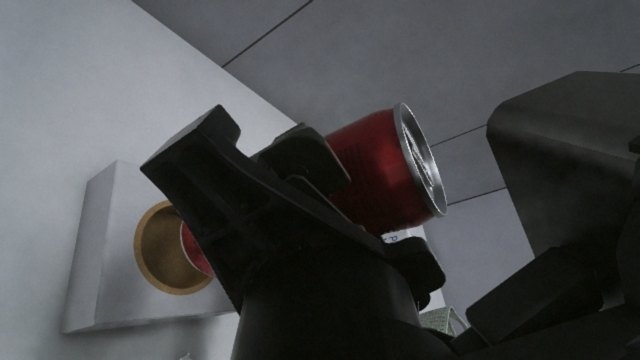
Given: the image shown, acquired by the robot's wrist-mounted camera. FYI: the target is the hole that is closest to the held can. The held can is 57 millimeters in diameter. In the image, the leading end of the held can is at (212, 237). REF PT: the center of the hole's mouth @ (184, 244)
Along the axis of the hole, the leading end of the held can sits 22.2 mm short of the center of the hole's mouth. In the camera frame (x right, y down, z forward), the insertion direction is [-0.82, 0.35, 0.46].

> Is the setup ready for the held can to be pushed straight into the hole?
Not yet. Move the held can 2.8 mm toward the top of the picture and 6.1 mm to the near side. Then slide it straight in.

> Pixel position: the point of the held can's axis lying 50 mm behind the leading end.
(267, 217)

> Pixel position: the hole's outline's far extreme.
(215, 232)

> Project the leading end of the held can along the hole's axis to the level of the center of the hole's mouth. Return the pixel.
(192, 245)

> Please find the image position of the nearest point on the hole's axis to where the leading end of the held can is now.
(204, 236)
